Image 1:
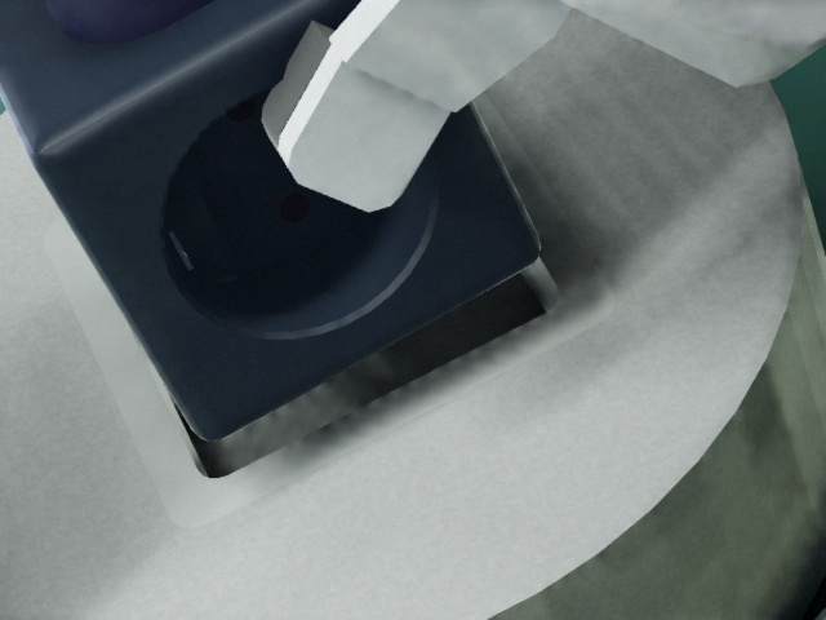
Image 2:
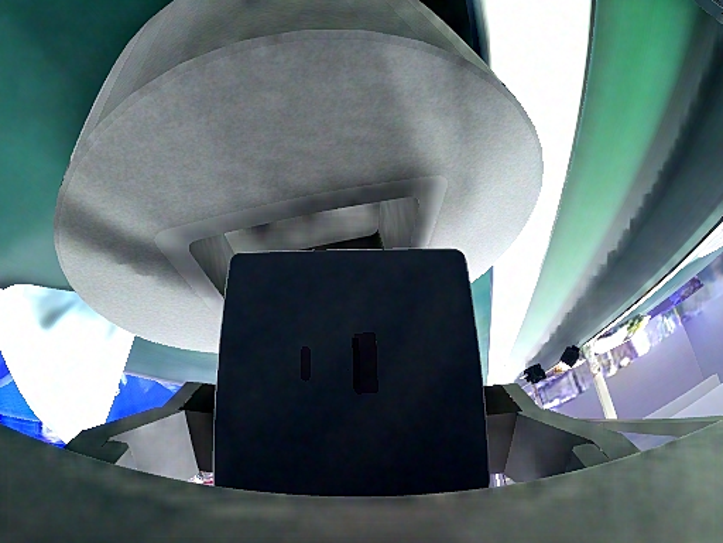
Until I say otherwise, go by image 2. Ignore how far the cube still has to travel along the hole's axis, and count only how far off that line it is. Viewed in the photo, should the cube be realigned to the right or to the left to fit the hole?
Left

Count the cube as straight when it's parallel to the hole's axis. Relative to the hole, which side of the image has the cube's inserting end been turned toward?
Right

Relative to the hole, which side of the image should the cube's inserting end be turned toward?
Left

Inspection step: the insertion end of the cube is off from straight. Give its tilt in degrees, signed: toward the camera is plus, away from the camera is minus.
2°

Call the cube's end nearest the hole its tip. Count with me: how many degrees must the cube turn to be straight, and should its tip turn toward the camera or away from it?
2 degrees, away from the camera.
